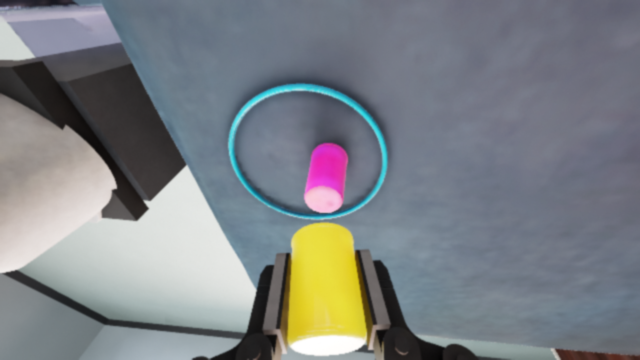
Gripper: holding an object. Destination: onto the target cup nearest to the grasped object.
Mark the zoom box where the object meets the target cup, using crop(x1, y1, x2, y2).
crop(220, 140, 440, 360)
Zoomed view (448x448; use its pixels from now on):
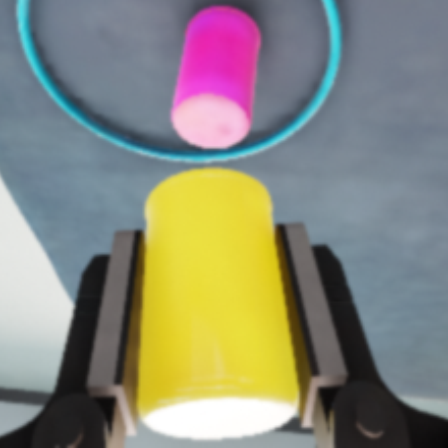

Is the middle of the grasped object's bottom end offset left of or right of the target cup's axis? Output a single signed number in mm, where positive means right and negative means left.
3.0

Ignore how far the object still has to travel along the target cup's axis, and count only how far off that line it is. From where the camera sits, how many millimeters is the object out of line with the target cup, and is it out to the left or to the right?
3.0 mm, to the right

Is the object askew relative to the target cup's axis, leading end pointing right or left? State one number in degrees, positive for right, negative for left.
-9

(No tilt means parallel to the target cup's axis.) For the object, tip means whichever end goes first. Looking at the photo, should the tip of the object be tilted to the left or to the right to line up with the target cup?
To the right.

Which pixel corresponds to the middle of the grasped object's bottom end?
[208, 208]

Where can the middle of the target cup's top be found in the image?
[210, 124]

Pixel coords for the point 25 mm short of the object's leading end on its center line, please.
[212, 292]

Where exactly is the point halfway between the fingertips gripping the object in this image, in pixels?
[211, 267]

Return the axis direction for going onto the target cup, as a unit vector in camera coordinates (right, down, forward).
[0.11, -0.63, 0.77]

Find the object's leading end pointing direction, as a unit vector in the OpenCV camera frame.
[-0.04, -0.63, 0.77]

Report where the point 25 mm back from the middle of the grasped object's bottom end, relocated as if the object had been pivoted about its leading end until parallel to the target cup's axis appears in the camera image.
[198, 292]

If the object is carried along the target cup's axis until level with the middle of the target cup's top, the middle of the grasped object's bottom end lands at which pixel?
[218, 129]

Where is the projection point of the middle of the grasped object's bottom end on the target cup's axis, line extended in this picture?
[199, 203]
